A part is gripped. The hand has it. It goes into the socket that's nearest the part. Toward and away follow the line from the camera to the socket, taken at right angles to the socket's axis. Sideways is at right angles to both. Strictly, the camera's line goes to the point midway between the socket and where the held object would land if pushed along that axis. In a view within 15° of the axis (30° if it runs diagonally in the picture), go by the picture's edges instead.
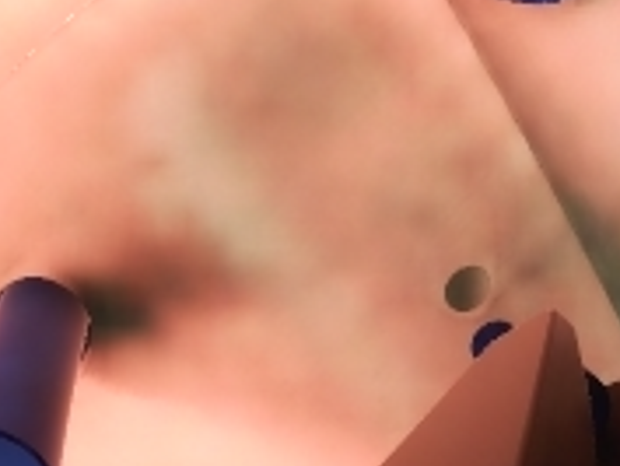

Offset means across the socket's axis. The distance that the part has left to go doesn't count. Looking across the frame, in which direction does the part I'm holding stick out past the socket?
To the left.
